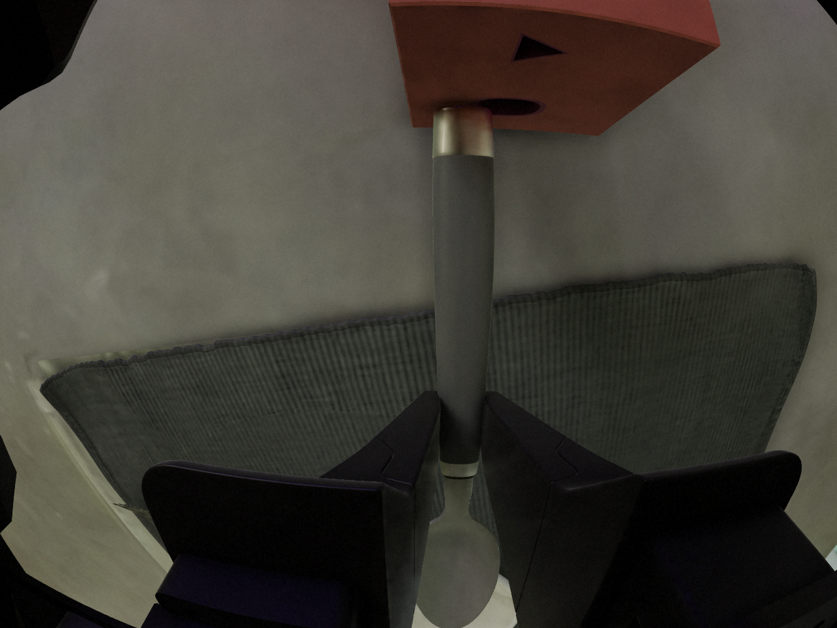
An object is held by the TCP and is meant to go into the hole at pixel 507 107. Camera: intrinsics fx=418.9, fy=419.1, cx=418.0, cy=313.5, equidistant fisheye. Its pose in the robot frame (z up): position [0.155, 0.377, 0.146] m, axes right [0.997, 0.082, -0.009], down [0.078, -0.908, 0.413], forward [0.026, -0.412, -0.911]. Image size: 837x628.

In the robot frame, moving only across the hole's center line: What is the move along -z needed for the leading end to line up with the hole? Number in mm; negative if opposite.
-1.2
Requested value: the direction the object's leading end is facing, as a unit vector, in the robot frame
[-0.09, 0.97, -0.22]
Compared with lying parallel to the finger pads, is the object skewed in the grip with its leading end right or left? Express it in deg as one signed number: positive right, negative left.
-1.1
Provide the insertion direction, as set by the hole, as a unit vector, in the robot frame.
[-0.08, 0.95, -0.30]
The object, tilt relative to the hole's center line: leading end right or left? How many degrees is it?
0.5° right
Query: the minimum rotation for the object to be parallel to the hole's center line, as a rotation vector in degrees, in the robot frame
[-4, 0, 0]
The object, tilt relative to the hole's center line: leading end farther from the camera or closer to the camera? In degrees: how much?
4.4° closer
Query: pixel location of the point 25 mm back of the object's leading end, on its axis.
[463, 208]
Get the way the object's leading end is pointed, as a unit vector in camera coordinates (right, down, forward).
[-0.01, -0.98, -0.20]
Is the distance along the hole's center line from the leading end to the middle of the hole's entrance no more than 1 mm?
yes
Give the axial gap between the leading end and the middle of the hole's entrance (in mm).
0.7
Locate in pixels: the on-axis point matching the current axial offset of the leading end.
[507, 109]
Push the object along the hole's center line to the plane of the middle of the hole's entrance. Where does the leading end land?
[462, 107]
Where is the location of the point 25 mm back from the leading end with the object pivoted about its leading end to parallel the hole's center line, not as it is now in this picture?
[464, 208]
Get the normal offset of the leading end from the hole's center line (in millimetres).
11.0
